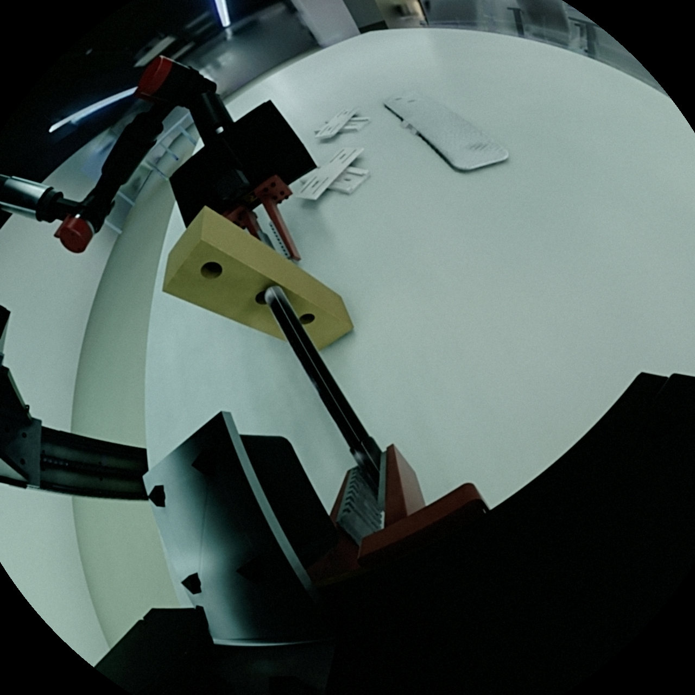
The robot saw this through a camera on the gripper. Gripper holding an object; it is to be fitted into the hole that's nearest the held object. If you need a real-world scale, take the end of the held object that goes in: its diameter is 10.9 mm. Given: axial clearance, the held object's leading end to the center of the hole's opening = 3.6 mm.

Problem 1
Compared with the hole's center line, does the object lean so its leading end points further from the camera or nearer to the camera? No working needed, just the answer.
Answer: Nearer

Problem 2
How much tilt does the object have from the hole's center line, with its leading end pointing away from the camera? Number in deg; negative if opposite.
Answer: -4.1

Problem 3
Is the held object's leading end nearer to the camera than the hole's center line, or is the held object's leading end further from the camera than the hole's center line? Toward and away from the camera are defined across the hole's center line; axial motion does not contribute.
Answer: Nearer

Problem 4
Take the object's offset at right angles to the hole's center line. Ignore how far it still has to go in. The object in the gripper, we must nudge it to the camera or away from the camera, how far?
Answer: Away from the camera, 8.0 mm.

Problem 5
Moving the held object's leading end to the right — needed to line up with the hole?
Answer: No

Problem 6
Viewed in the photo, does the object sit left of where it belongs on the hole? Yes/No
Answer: No

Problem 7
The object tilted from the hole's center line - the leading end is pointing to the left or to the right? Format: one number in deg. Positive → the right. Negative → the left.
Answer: -13.1

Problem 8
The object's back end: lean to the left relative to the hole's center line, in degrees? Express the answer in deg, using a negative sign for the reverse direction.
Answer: -13.1
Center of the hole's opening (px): (264, 297)
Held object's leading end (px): (271, 291)
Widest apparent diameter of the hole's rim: 19 px
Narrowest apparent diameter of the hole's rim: 13 px
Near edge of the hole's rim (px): (263, 291)
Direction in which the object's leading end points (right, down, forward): [-0.51, -0.78, 0.35]
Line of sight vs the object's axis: 51.6 degrees
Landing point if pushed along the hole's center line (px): (270, 287)
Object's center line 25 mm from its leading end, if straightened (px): (279, 325)
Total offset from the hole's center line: 9.2 mm
